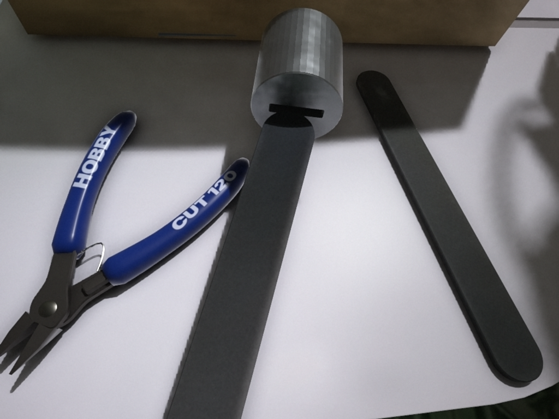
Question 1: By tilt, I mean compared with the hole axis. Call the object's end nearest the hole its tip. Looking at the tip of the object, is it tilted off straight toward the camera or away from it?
Toward

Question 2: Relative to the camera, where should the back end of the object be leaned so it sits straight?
Toward the camera

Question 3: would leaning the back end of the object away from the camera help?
no

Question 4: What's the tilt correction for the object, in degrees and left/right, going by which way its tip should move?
10° left

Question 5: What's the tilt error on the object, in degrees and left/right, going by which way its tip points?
10° right

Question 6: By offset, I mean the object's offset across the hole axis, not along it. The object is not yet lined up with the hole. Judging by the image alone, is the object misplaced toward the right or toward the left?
Toward the left
